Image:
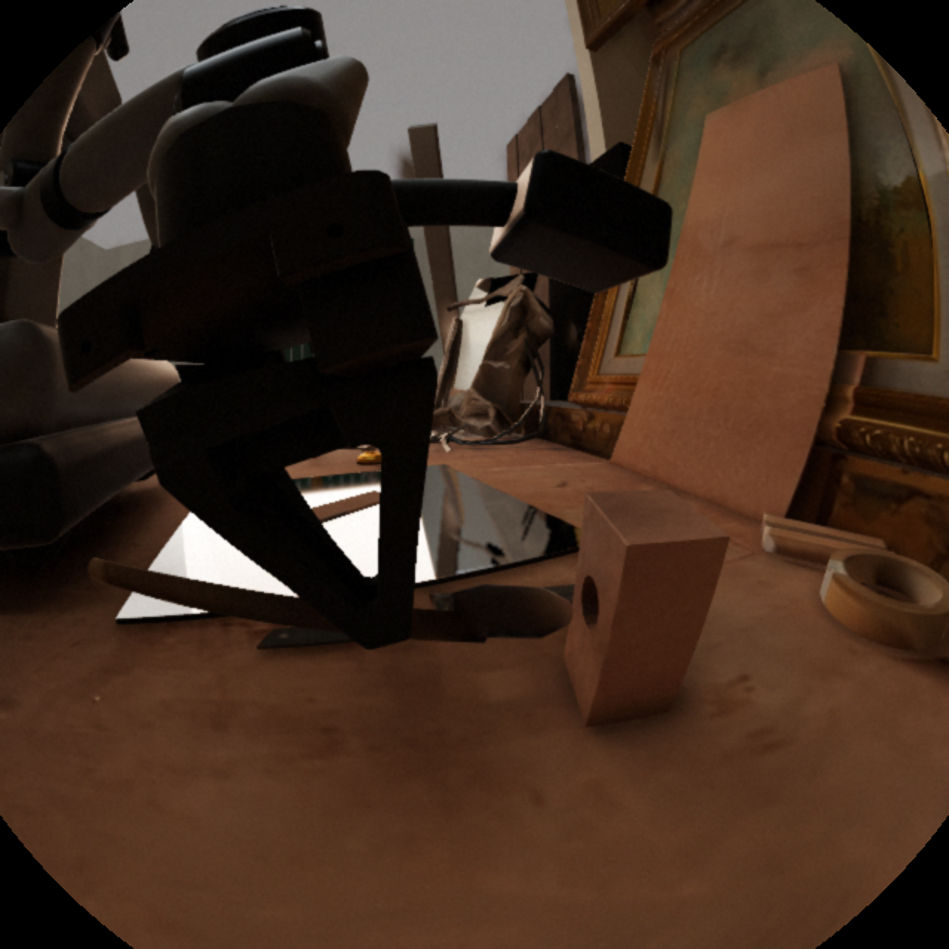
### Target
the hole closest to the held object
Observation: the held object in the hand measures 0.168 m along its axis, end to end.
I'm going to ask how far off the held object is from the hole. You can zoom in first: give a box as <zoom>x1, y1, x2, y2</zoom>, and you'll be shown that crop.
<zoom>320, 430, 620, 730</zoom>
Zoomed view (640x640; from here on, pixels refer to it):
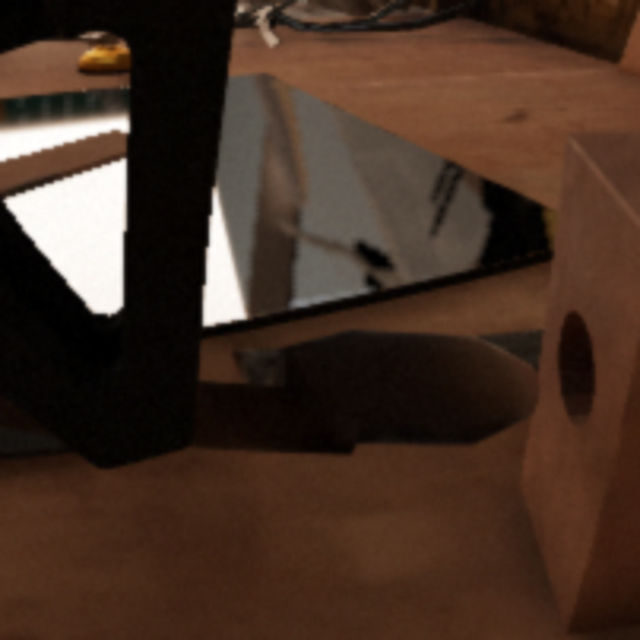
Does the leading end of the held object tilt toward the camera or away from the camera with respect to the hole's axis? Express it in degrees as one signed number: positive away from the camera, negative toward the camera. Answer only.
13
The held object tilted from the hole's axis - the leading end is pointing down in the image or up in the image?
down
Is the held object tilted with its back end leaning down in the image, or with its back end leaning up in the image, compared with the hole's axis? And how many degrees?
up, 4 degrees
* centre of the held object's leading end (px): (527, 390)
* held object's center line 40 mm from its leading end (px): (286, 385)
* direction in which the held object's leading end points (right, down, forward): [0.97, 0.12, 0.22]
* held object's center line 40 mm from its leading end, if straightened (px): (281, 401)
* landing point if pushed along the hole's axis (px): (574, 387)
